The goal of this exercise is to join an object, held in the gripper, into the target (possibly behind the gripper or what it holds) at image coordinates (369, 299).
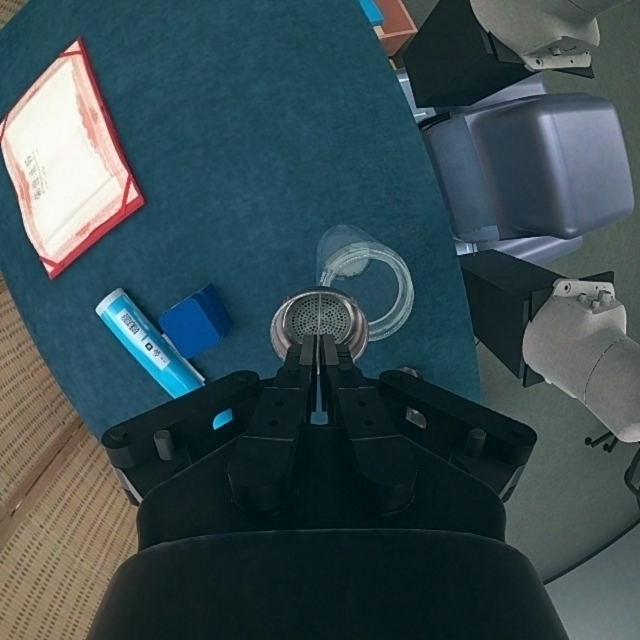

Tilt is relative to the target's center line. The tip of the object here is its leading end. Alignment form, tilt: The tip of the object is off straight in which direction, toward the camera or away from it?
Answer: The tip is off straight by 8° toward the camera.

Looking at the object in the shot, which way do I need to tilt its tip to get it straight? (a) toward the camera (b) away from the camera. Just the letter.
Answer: b

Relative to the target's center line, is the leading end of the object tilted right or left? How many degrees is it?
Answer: right, 2°

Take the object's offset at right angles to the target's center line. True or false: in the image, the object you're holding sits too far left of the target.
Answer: True

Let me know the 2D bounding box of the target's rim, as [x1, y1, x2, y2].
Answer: [328, 258, 408, 337]

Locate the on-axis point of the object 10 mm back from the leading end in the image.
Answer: x=319, y=331

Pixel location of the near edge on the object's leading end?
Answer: x=307, y=288

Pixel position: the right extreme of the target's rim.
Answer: x=408, y=288

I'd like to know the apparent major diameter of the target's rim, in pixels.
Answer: 82 px

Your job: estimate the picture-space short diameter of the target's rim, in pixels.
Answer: 77 px

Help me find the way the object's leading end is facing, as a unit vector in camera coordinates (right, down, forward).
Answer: [-0.02, -0.50, 0.87]

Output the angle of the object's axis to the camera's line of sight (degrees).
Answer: 30°

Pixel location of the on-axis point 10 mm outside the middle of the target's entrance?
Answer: x=372, y=304

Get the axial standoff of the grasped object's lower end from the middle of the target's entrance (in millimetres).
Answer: 24.0 mm

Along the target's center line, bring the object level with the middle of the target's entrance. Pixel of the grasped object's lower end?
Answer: x=318, y=307

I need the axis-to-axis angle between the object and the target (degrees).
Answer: 8°
